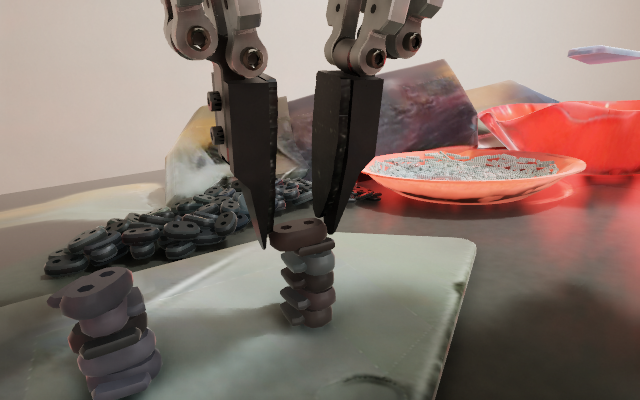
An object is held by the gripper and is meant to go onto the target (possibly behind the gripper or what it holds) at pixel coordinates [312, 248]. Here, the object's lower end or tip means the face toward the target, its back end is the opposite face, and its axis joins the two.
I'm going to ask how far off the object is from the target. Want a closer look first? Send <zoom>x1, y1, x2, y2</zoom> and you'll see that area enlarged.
<zoom>250, 180, 370, 300</zoom>
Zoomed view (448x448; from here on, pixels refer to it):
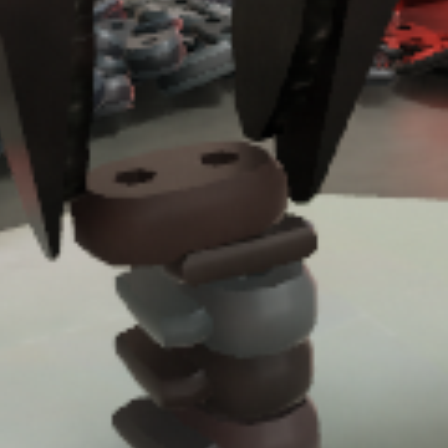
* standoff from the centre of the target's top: 5 mm
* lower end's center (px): (182, 234)
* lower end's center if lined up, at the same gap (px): (231, 212)

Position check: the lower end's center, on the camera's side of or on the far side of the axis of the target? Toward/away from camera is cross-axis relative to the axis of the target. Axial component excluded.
camera's side

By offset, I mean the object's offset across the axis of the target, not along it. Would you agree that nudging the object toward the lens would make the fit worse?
Yes

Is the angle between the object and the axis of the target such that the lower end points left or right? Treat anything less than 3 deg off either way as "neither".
neither

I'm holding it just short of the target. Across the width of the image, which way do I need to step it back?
To the right.

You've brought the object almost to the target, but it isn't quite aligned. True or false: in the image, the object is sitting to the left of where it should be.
True
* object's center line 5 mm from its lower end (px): (178, 188)

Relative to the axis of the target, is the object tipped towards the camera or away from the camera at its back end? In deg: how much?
towards, 1 deg
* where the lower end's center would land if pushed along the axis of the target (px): (185, 277)
